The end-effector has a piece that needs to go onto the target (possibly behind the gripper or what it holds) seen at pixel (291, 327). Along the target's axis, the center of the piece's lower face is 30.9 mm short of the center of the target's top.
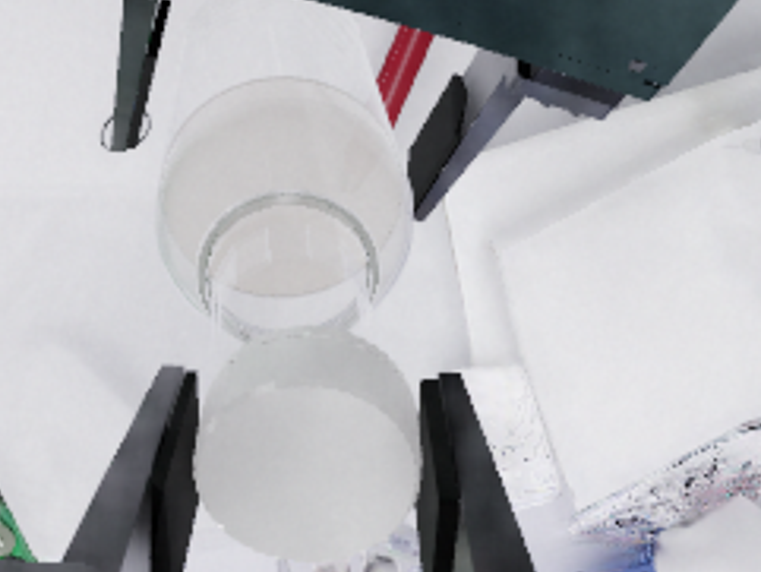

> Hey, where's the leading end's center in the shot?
(310, 418)

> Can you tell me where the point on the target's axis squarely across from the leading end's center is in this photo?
(298, 418)

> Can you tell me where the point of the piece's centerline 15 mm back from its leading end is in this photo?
(307, 467)

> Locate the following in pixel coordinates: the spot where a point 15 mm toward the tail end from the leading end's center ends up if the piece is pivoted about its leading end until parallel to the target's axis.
(314, 471)

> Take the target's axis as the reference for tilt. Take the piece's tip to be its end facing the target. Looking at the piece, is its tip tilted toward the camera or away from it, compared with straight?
away

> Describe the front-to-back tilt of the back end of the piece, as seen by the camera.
Leaning toward the camera

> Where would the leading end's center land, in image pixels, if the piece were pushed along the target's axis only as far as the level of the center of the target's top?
(302, 327)

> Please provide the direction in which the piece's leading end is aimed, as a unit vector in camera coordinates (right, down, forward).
[0.05, -0.54, 0.84]
